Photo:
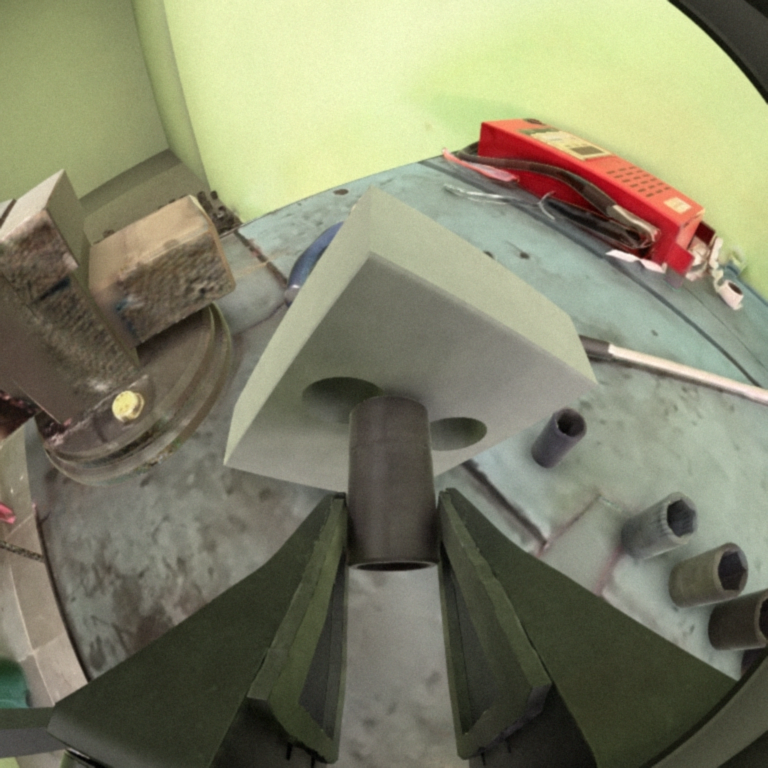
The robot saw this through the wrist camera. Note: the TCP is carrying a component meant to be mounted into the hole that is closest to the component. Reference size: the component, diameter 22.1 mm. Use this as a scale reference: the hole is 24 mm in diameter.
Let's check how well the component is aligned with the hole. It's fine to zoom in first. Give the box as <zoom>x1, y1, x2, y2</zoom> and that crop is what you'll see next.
<zoom>220, 330, 520, 630</zoom>
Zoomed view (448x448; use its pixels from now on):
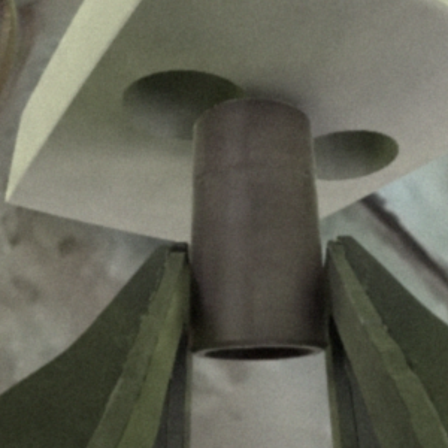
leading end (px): (252, 126)
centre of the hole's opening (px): (185, 108)
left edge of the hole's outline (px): (120, 107)
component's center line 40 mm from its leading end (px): (258, 339)
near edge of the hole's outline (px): (182, 69)
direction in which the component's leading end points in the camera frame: [-0.02, -0.82, 0.58]
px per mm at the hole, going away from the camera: 2.9
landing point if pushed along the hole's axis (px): (252, 120)
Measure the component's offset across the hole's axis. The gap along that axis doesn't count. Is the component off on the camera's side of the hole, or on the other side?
the other side
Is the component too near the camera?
No
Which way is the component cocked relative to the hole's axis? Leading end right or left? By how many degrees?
0°
